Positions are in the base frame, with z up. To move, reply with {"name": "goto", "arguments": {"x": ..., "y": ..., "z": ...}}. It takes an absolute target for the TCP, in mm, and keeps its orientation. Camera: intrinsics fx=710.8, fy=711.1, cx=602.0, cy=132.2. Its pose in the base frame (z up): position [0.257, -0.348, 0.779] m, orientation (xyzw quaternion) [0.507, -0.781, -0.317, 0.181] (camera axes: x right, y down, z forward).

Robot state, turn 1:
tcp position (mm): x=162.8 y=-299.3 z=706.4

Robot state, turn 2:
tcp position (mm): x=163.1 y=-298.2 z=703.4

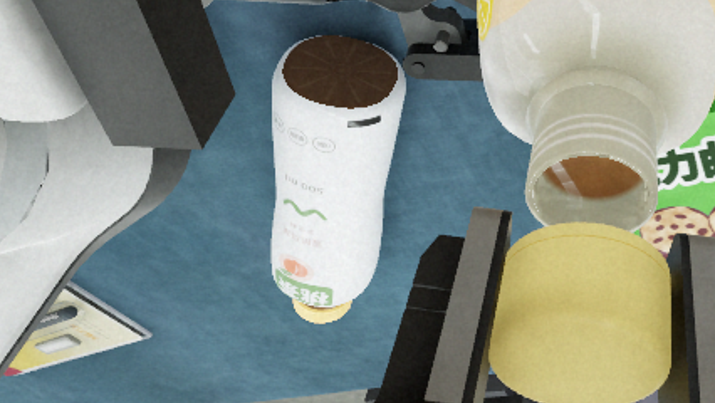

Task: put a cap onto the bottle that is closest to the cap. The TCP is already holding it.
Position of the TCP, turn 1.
x=162.8 y=-299.3 z=706.4

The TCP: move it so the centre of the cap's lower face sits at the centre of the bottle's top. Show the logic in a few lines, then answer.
Now at x=163.1 y=-298.2 z=703.4
Move by x=4.4 y=-2.3 z=-14.4
x: 163.1 + 4.4 = 167.5
y: -298.2 - 2.3 = -300.5
z: 703.4 - 14.4 = 689.0
Final answer: {"name": "goto", "arguments": {"x": 167.5, "y": -300.5, "z": 689.0}}

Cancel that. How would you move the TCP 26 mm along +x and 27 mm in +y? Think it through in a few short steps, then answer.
Now at x=163.1 y=-298.2 z=703.4
Move by x=26.0 y=27.0 z=0.0
x: 163.1 + 26.0 = 189.1
y: -298.2 + 27.0 = -271.2
z: 703.4 + 0.0 = 703.4
Final answer: {"name": "goto", "arguments": {"x": 189.1, "y": -271.2, "z": 703.4}}
